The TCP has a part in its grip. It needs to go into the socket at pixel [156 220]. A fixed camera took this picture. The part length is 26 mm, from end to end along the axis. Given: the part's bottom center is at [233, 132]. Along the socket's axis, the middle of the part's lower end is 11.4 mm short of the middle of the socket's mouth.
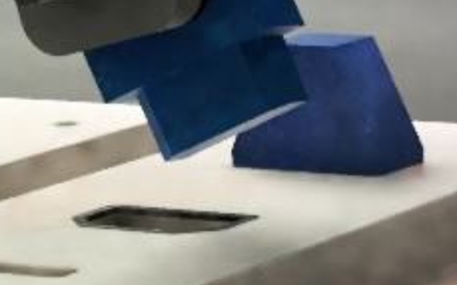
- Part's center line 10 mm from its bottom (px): [198, 51]
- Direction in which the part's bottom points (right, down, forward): [0.39, 0.91, -0.13]
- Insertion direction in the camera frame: [0.05, 0.99, 0.13]
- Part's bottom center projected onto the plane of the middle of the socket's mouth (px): [238, 232]
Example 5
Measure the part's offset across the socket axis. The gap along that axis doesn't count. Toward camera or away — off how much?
9.4 mm toward the camera.
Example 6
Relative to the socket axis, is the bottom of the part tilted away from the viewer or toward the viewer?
Toward
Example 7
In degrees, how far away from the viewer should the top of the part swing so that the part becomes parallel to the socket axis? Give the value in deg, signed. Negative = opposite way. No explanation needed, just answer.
-15
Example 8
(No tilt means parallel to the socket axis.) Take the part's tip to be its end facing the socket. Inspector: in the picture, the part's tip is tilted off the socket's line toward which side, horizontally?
Right
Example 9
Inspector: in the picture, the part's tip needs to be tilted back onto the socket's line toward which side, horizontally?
Left
